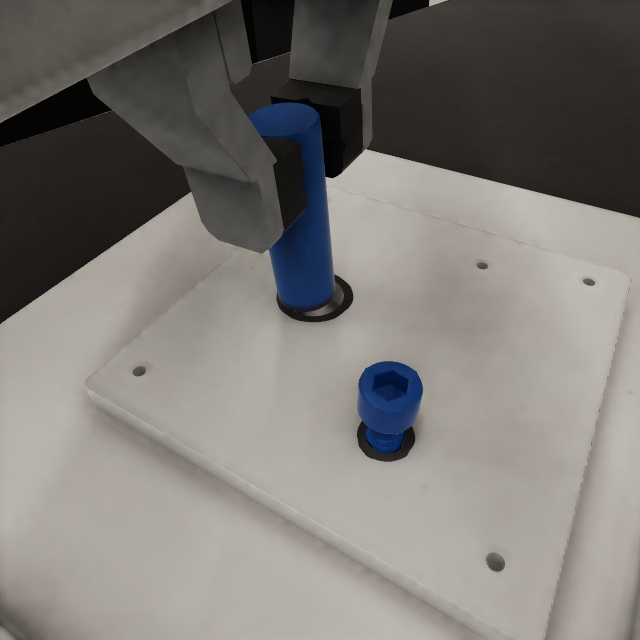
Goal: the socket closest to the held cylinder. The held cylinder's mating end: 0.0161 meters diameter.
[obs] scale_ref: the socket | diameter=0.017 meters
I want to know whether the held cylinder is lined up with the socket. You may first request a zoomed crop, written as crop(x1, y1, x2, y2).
crop(150, 100, 450, 400)
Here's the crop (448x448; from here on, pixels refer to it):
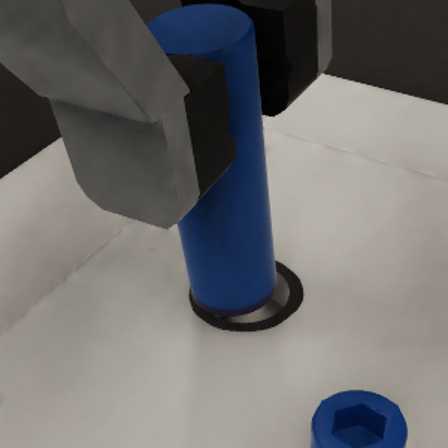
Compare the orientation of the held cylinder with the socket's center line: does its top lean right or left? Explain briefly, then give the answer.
Leading end at (234, 287)
30 mm back along its center line: (215, 151)
If it were straight, that would be at (227, 146)
The difference has a component of 11.8 px left
At about 6.33 px/mm, that's 11.8 / 6.33 = 1.9 mm
Its top leans asin(1.9 / 30) = 4° that way, so its leading end points right
Answer: left
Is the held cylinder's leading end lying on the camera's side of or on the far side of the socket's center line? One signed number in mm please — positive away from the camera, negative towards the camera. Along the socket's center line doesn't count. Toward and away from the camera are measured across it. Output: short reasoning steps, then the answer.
Leading end at (234, 287), socket at (244, 291)
Gap along the axis ≈ 3.5 mm
Pushed straight in, it lands at (234, 300)
Its miss has a component of 8.6 px towards the camera
Scale that way ≈ 3.54 px/mm
Offset = 8.6 / 3.54 = 2.4 mm
Answer: -2.4
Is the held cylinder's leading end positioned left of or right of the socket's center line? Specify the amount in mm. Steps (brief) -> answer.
Leading end at (234, 287), socket at (244, 291)
Gap along the axis ≈ 3.5 mm
Pushed straight in, it lands at (234, 300)
Its miss has a component of 10.3 px left
Scale that way ≈ 5.23 px/mm
Offset = 10.3 / 5.23 = 2.0 mm
Answer: left, 2.0 mm
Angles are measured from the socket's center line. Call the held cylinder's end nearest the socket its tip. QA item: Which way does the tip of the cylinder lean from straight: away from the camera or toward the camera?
The tip leans 2° away from the camera.
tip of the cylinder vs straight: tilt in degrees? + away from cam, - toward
+2°
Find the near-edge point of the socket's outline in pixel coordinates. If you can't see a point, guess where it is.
(246, 323)
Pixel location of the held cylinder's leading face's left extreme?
(191, 290)
